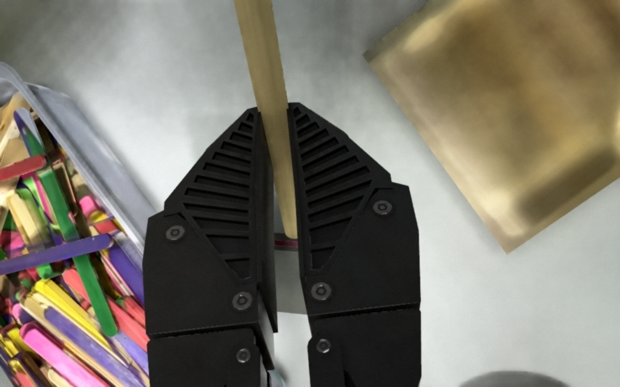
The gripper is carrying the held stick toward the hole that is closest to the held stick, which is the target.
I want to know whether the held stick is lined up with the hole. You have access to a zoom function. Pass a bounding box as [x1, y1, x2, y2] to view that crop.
[240, 160, 340, 260]
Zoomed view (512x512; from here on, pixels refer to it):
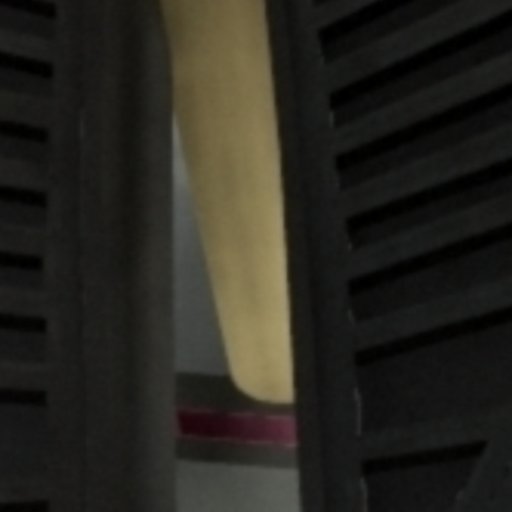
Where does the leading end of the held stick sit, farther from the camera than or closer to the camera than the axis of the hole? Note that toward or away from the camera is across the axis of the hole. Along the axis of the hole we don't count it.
farther
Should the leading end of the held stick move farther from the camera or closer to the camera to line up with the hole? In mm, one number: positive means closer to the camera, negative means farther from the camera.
+2
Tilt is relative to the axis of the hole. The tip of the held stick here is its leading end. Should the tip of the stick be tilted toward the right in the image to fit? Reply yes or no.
no
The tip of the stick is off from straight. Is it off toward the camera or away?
away
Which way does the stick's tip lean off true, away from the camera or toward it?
Away
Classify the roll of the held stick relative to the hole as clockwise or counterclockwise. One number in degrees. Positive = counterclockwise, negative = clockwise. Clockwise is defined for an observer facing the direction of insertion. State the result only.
+12.3
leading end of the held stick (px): (295, 393)
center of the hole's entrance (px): (235, 426)
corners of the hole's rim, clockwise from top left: (176, 409), (300, 419), (295, 444), (169, 433)
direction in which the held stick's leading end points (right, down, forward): [0.09, 0.66, 0.75]
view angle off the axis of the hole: 40.4°
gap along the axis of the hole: 1 mm
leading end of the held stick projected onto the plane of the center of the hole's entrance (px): (297, 401)
